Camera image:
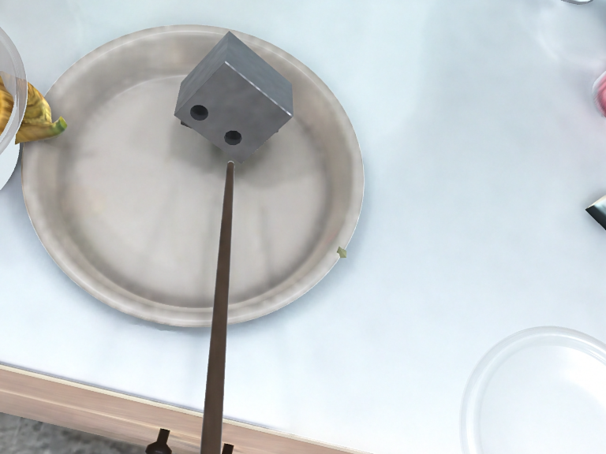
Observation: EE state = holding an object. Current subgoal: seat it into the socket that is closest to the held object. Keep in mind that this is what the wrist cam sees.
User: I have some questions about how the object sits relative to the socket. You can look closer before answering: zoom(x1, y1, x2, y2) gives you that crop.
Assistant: zoom(180, 120, 280, 220)
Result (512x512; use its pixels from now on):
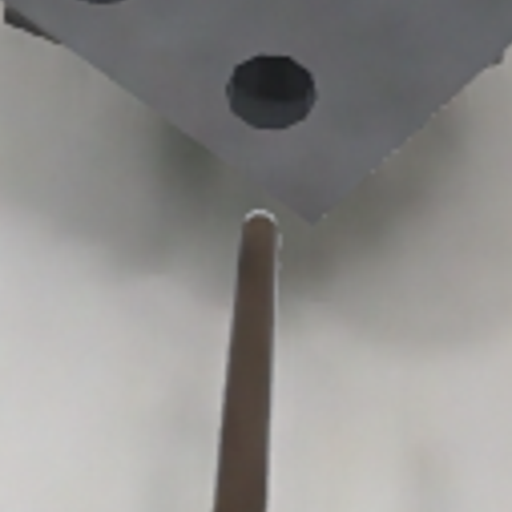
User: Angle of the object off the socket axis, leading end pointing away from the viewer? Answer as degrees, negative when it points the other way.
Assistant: -3
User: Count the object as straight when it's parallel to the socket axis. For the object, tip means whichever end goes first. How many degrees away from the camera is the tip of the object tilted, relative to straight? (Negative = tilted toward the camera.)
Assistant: -3°
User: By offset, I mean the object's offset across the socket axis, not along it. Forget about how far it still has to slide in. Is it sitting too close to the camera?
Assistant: No
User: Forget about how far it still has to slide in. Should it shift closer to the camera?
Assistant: Yes
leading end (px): (260, 222)
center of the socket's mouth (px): (271, 92)
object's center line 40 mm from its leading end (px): (241, 495)
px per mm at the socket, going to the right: 9.5
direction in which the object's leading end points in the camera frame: [-0.04, -0.71, 0.71]
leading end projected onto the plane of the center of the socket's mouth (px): (270, 107)
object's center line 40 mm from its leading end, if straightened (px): (238, 477)
